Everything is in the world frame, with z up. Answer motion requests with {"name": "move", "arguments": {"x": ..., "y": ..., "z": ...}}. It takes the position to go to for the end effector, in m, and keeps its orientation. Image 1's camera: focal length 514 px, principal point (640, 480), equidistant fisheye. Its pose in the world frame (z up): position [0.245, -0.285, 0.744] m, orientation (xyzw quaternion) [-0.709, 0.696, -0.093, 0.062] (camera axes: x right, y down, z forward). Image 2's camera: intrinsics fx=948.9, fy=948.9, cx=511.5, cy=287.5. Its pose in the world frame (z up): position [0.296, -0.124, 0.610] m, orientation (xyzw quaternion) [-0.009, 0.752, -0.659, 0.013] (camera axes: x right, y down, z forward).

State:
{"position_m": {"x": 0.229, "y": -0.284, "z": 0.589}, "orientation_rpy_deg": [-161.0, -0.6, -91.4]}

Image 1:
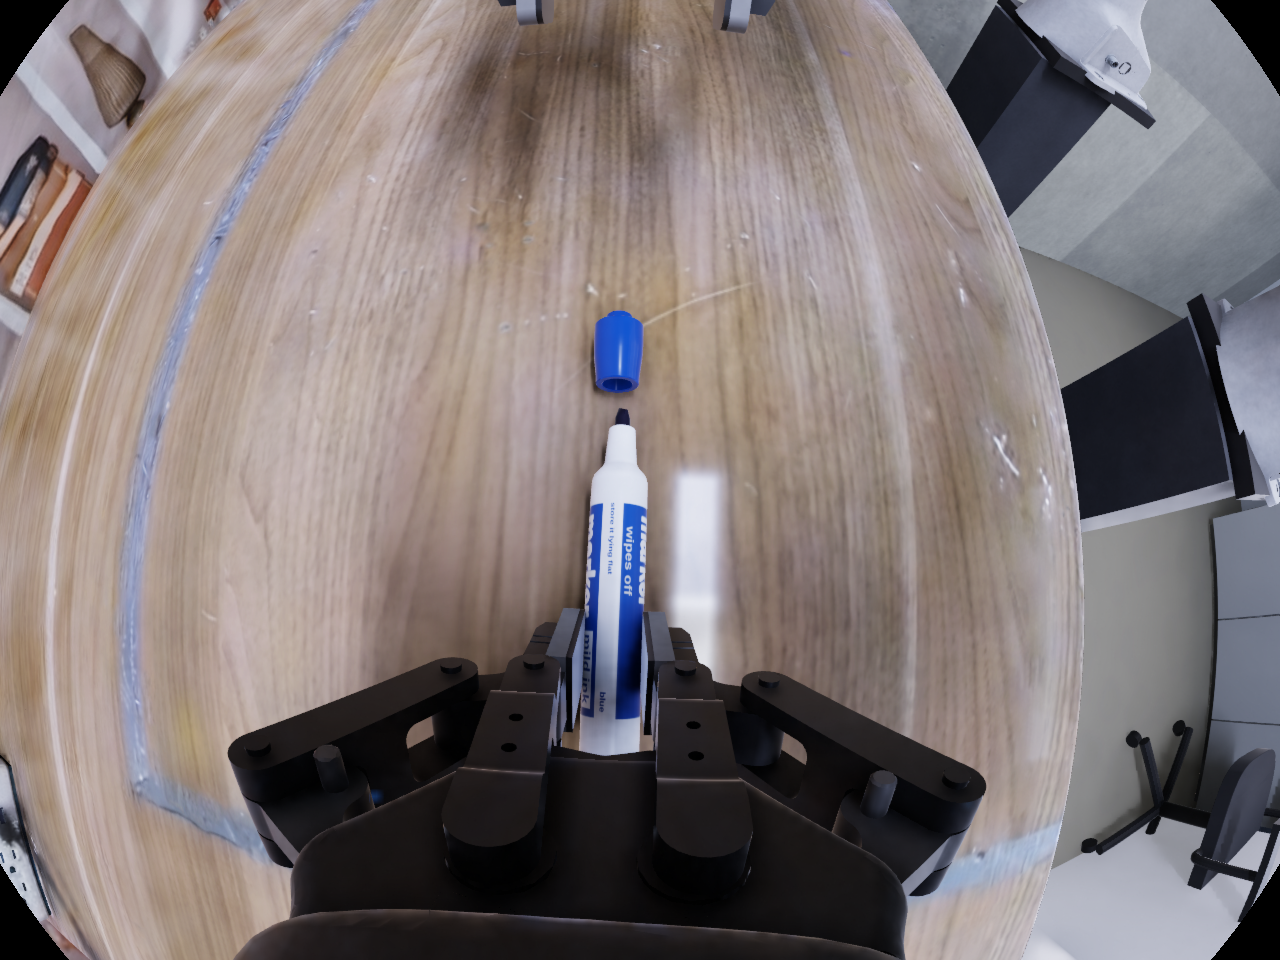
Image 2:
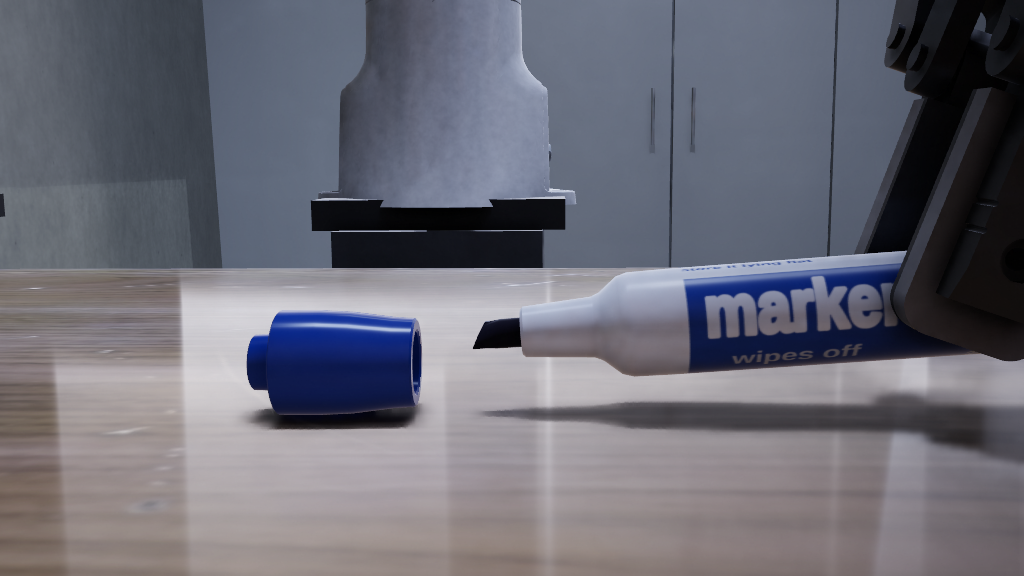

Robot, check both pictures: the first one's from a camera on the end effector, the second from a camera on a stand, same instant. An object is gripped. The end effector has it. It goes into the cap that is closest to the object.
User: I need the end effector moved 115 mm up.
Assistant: {"name": "move", "arguments": {"x": 0.229, "y": -0.284, "z": 0.704}}
